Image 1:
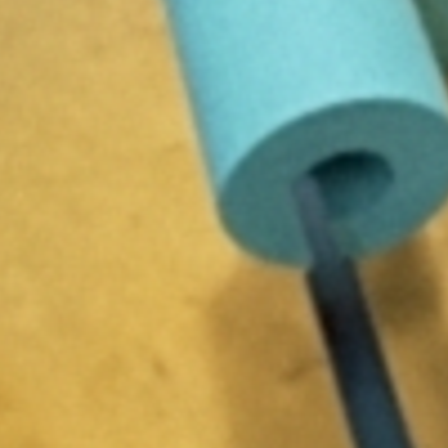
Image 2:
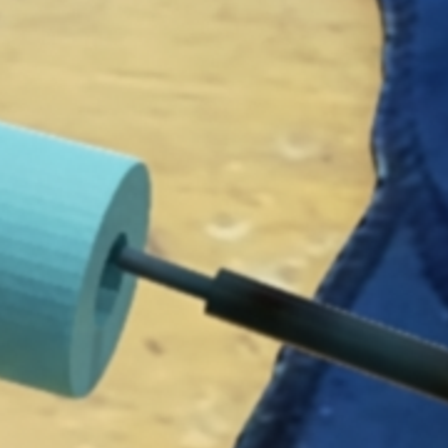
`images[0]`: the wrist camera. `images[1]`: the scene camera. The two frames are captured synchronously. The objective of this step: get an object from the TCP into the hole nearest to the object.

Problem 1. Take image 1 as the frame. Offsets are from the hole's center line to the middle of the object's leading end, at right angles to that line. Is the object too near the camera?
Yes
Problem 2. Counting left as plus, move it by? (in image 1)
-3.5 mm
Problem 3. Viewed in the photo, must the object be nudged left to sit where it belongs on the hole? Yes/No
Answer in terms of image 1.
No
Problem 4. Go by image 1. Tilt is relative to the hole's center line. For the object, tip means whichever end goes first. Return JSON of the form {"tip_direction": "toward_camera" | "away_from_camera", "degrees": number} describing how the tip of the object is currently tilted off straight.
{"tip_direction": "toward_camera", "degrees": 5}
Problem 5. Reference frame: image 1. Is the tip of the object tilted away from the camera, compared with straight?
No
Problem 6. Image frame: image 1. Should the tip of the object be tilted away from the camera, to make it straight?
Yes
